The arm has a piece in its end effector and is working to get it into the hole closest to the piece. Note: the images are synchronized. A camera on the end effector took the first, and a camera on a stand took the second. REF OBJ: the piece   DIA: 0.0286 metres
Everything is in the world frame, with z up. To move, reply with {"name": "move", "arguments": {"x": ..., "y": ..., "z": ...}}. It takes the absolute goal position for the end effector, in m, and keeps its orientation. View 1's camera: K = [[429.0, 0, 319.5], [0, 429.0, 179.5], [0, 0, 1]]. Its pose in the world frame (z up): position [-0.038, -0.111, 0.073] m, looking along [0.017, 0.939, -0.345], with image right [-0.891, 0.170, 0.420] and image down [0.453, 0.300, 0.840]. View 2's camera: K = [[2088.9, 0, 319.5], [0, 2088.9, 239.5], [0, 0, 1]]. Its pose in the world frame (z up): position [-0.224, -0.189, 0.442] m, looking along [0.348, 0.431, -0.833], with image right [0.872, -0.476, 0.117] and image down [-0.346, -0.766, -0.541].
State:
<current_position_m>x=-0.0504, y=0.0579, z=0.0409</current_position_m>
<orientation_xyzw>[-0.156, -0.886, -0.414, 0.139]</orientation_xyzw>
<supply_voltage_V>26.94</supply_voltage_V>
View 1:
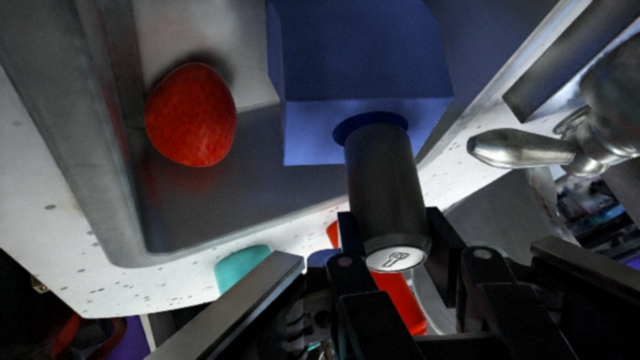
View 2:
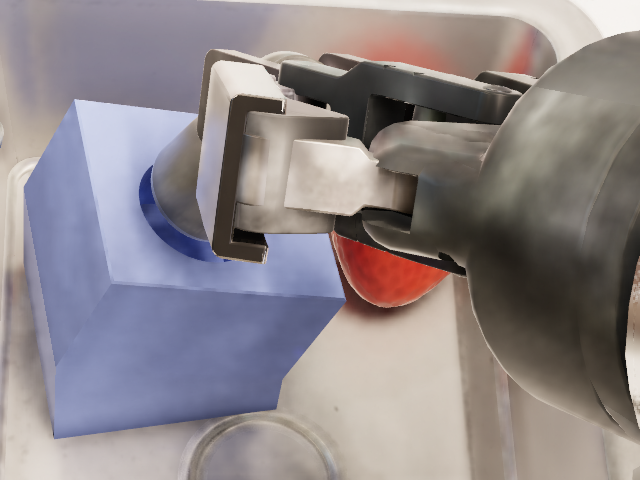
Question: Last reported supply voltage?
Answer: 26.94 V
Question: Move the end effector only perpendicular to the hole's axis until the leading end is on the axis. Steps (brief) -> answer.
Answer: Now at x=-0.0504, y=0.0579, z=0.0409
Move by x=0.0017, y=-0.0016, z=-0.0007
x: -0.0504 + 0.0017 = -0.0487
y: 0.0579 - 0.0016 = 0.0563
z: 0.0409 - 0.0007 = 0.0402
Answer: {"name": "move", "arguments": {"x": -0.0487, "y": 0.0563, "z": 0.0402}}
